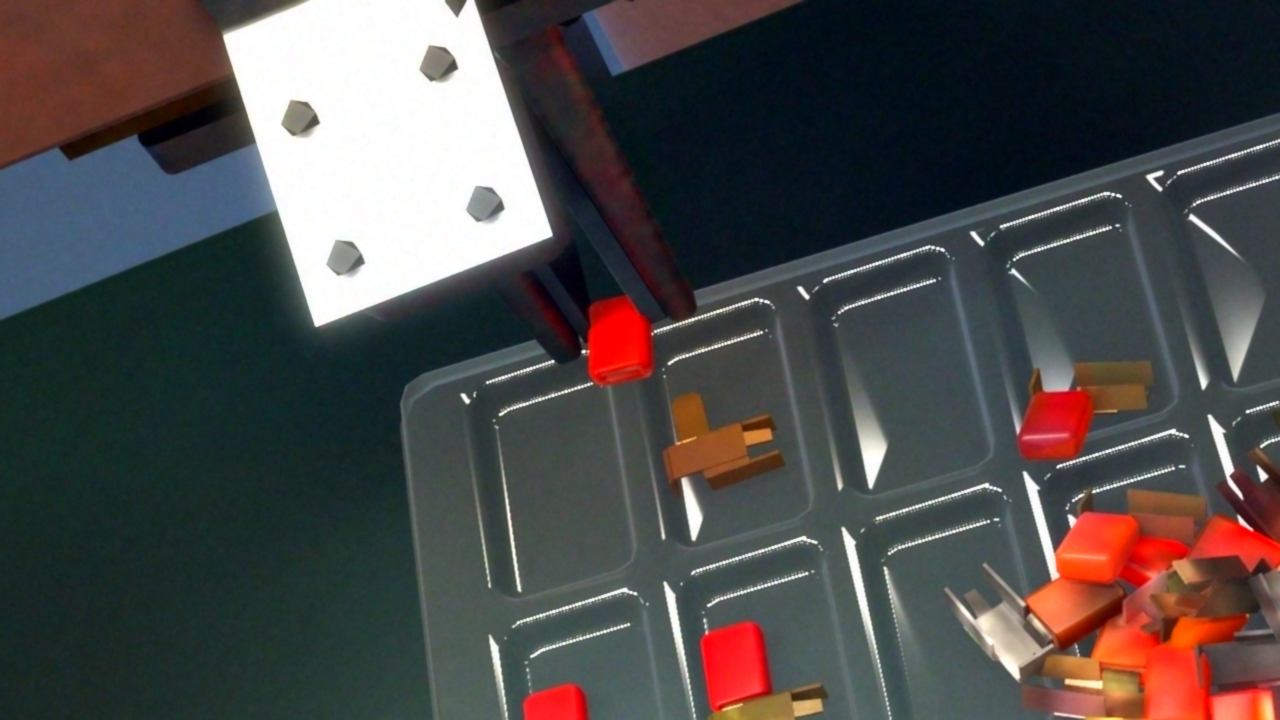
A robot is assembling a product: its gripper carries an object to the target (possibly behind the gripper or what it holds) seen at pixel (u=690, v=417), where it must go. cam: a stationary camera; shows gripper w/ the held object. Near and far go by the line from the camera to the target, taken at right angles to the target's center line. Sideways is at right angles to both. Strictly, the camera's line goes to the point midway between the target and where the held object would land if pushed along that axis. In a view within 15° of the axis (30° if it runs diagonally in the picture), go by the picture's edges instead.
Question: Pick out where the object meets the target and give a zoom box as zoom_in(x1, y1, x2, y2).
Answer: zoom_in(550, 260, 790, 500)
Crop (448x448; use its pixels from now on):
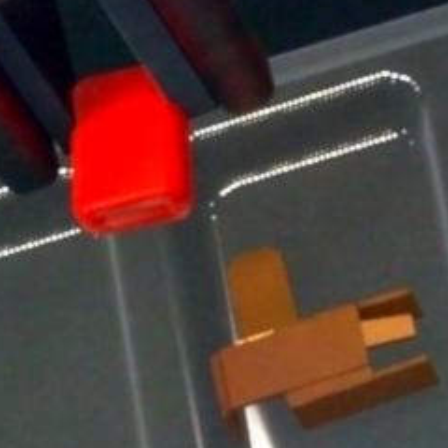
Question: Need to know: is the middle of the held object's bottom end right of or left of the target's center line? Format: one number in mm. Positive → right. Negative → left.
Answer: -2.5
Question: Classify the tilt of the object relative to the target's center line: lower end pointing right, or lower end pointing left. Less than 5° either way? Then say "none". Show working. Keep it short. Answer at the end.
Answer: Lower end at [141, 162]
10 mm back along its center line: [93, 91]
If it were straight, that would be at [96, 88]
The difference has a component of 4.2 px left
At about 14.37 px/mm, that's 4.2 / 14.37 = 0.3 mm
Its top leans asin(0.3 / 10) = 2° that way, so its lower end points right
So: none
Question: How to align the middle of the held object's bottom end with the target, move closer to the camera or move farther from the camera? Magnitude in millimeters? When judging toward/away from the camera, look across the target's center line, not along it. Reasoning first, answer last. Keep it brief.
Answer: Lower end at [141, 162], target at [261, 293]
Gap along the axis ≈ 22.5 mm
Pushed straight on, it lands at [237, 319]
Its miss has a component of 9.9 px closer to the camera
Scale that way ≈ 11.06 px/mm
Offset = 9.9 / 11.06 = 0.9 mm
So: Farther, 0.9 mm
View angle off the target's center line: 36°
